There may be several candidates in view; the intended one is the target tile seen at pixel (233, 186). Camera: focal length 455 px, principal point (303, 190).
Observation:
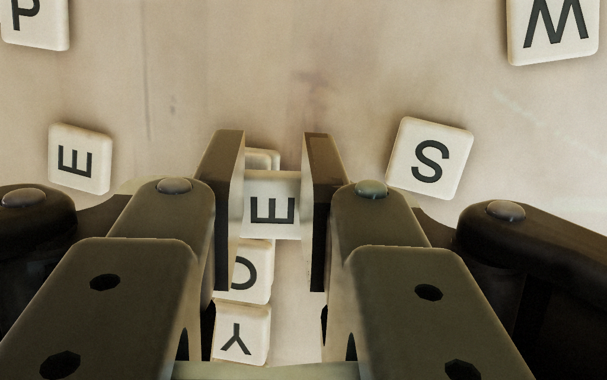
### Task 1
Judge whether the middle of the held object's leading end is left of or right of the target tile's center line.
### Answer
right
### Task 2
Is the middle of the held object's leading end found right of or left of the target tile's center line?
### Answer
right
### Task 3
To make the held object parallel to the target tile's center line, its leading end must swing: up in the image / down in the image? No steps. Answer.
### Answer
down
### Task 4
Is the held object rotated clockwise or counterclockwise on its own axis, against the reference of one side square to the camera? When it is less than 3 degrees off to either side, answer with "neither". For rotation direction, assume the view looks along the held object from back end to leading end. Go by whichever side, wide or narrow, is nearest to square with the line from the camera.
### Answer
neither
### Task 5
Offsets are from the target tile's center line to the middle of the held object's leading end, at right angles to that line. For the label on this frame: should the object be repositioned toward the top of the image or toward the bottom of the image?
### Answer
Top
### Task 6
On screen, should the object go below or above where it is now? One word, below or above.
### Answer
above
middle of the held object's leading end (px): (273, 201)
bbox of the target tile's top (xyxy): [200, 150, 268, 222]
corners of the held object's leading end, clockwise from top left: (236, 168), (311, 171), (307, 232), (238, 230)
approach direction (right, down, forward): [0.17, -0.31, 0.93]
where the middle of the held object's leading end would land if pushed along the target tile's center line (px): (278, 194)
